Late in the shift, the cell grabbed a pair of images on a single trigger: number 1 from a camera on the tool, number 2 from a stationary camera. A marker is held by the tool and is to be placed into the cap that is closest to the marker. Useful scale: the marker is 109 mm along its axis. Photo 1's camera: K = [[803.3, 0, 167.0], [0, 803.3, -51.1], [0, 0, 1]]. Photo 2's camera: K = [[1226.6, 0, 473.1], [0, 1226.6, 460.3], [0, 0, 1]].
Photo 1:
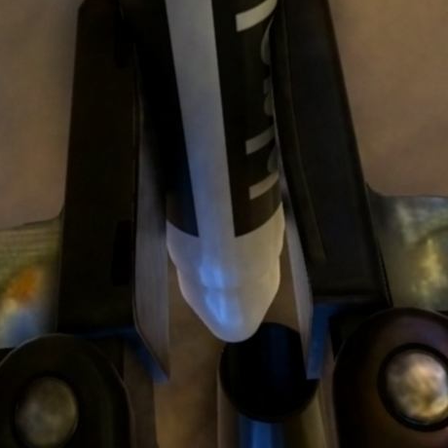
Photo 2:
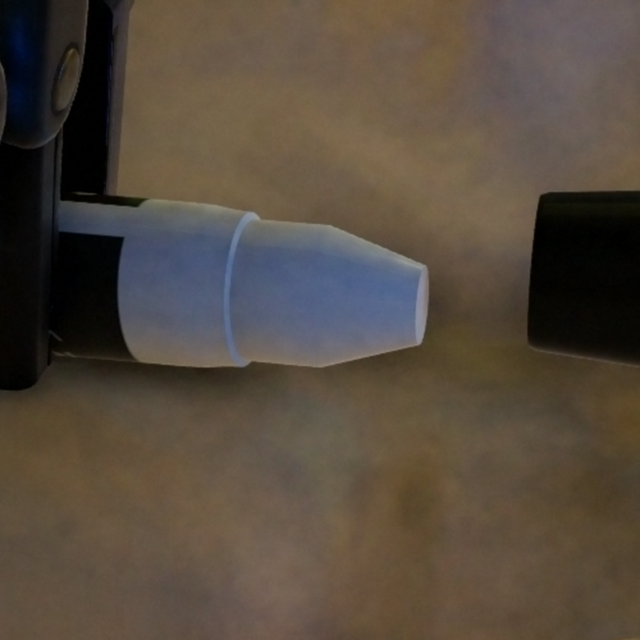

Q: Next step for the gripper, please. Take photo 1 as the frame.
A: Shift the marker 4.5 mm right and 1.7 mm towards the camera. Then slide it straight in.
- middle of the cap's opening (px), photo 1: (269, 367)
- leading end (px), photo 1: (233, 316)
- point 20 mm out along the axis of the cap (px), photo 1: (262, 286)
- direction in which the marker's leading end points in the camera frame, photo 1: [0.11, 0.84, 0.53]
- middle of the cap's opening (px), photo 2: (535, 271)
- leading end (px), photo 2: (422, 305)
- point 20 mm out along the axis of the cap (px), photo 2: (342, 257)
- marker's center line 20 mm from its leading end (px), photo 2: (230, 288)
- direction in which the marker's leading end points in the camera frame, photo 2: [0.99, 0.10, -0.10]
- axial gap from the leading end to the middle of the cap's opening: 11.0 mm
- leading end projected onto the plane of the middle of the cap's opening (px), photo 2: (530, 313)
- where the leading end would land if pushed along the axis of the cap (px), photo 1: (238, 359)
